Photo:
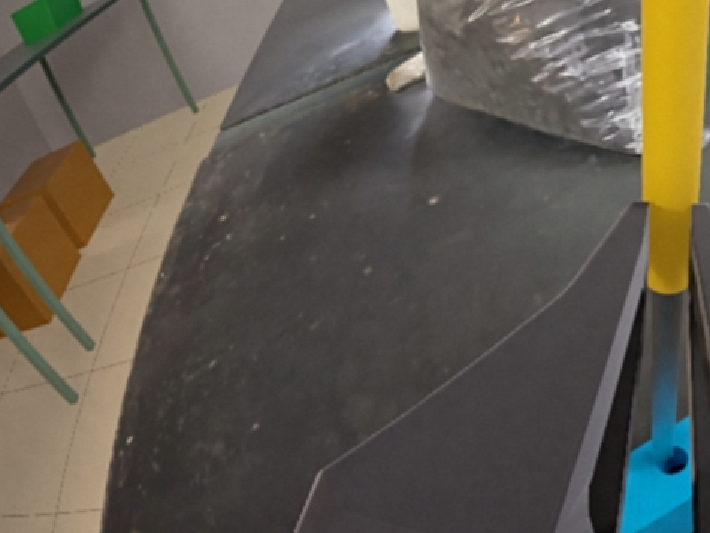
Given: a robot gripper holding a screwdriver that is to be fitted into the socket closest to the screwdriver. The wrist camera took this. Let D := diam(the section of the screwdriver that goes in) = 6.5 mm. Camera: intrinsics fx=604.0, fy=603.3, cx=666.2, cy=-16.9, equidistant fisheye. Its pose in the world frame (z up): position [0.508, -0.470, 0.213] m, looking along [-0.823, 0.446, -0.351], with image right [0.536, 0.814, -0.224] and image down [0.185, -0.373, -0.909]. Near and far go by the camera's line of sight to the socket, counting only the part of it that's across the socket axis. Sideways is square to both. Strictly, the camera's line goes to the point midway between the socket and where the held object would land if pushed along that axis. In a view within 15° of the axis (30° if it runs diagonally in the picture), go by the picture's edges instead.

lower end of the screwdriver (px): (662, 453)
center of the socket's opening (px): (671, 460)
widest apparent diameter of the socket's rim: 34 px
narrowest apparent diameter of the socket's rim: 28 px
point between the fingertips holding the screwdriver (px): (669, 227)
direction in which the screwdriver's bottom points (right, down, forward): [-0.02, 0.93, 0.38]
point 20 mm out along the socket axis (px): (656, 435)
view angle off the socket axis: 27 degrees
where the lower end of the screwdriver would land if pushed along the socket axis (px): (662, 454)
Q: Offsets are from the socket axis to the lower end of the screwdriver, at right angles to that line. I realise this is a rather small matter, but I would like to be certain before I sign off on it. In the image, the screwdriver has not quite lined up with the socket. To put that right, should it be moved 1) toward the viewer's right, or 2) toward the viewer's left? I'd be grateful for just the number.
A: 1
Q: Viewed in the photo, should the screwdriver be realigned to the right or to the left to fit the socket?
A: Right
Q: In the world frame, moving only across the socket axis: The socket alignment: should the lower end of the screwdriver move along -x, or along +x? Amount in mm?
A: +x, 4 mm
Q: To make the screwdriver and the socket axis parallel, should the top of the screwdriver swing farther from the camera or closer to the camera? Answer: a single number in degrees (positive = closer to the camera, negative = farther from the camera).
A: -7
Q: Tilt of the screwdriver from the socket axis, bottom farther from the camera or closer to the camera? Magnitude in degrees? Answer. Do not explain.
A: farther, 7 degrees
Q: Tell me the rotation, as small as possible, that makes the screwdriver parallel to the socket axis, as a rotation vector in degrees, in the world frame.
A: [11, -9, 0]
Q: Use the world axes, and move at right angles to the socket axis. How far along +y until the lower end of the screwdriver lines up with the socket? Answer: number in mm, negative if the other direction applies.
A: +1
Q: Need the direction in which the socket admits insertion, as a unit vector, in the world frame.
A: [0.00, 0.00, -1.00]
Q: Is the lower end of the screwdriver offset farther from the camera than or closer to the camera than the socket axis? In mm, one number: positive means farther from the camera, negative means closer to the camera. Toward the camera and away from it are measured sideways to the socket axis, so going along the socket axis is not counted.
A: +3
